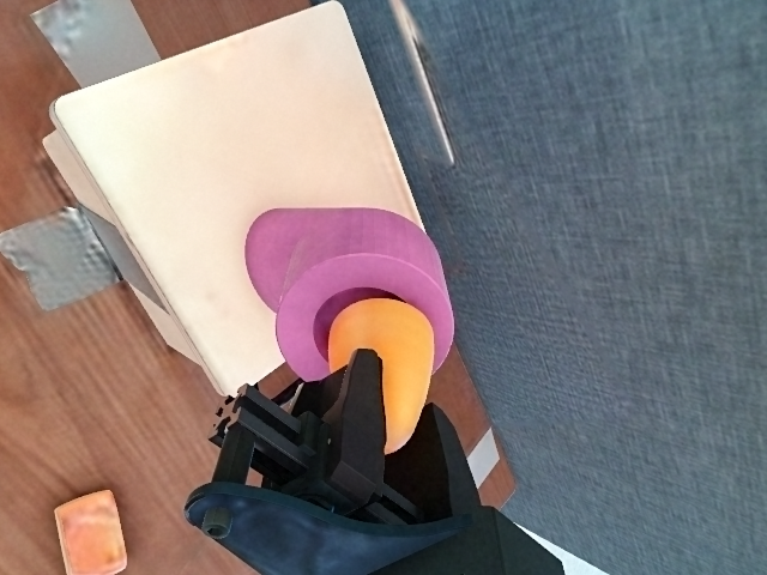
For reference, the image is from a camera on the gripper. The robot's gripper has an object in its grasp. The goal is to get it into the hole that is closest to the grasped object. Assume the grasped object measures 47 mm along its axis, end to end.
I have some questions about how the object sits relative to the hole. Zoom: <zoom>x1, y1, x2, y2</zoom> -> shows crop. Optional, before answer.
<zoom>290, 210, 540, 460</zoom>
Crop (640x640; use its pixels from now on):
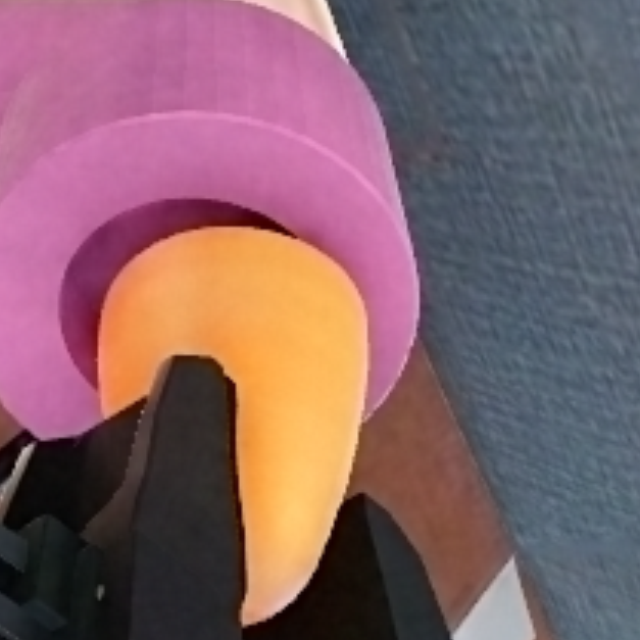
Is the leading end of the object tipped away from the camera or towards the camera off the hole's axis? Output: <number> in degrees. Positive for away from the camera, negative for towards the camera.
-5
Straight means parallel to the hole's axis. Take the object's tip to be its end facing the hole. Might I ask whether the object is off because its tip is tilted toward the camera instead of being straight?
Yes
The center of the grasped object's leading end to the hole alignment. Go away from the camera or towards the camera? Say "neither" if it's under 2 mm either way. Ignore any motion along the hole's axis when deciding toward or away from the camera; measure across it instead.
neither
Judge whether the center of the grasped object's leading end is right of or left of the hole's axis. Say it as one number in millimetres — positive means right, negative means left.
5.4
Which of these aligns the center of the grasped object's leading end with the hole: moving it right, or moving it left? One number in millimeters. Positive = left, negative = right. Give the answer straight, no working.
5.4
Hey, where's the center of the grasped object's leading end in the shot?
(231, 330)
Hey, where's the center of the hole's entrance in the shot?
(191, 316)
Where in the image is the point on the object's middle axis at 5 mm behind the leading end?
(231, 355)
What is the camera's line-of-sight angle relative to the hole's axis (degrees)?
35
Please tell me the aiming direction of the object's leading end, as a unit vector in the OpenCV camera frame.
[0.00, -0.58, 0.81]
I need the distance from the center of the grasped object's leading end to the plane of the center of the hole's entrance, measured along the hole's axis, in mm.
3.5
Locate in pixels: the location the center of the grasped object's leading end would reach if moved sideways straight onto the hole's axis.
(191, 331)
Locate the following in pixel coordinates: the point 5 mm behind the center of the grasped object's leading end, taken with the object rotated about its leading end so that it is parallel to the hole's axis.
(232, 352)
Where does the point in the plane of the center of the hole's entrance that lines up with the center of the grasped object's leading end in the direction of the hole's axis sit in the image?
(231, 315)
